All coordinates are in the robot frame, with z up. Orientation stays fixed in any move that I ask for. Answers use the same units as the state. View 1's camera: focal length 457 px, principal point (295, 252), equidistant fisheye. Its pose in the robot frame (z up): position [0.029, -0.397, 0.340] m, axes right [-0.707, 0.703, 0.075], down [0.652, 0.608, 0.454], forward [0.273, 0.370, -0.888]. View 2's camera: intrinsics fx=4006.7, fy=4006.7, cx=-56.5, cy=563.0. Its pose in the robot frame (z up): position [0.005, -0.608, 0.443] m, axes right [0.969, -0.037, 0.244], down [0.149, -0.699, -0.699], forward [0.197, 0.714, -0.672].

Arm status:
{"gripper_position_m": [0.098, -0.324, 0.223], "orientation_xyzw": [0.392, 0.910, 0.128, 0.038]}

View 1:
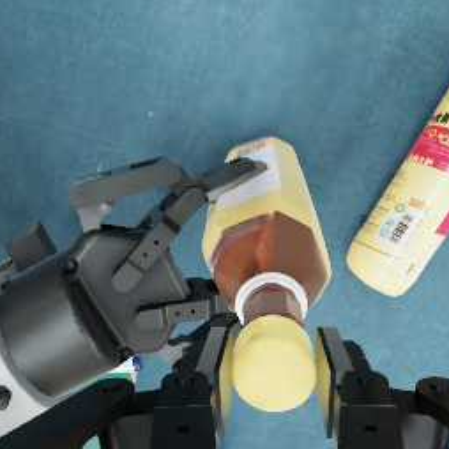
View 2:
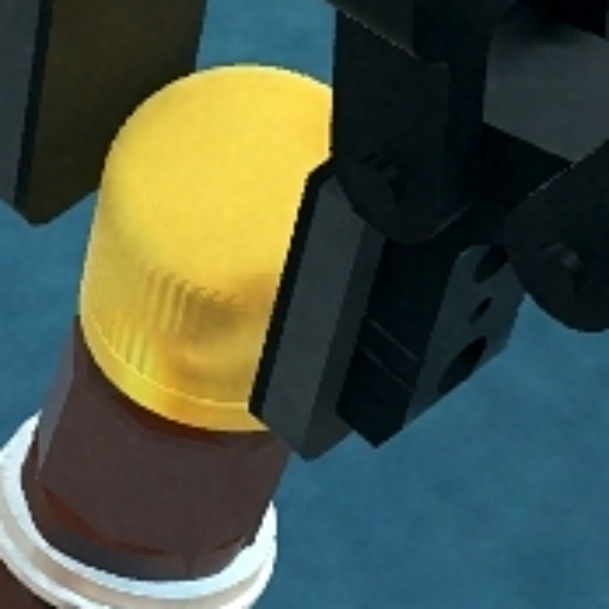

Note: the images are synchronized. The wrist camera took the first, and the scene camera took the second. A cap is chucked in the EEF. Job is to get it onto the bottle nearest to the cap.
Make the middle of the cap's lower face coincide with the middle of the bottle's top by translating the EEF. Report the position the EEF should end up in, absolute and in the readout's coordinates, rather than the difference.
[0.096, -0.326, 0.216]

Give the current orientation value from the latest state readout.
[0.392, 0.910, 0.128, 0.038]

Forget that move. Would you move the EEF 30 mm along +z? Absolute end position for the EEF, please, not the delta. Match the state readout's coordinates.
[0.098, -0.324, 0.253]
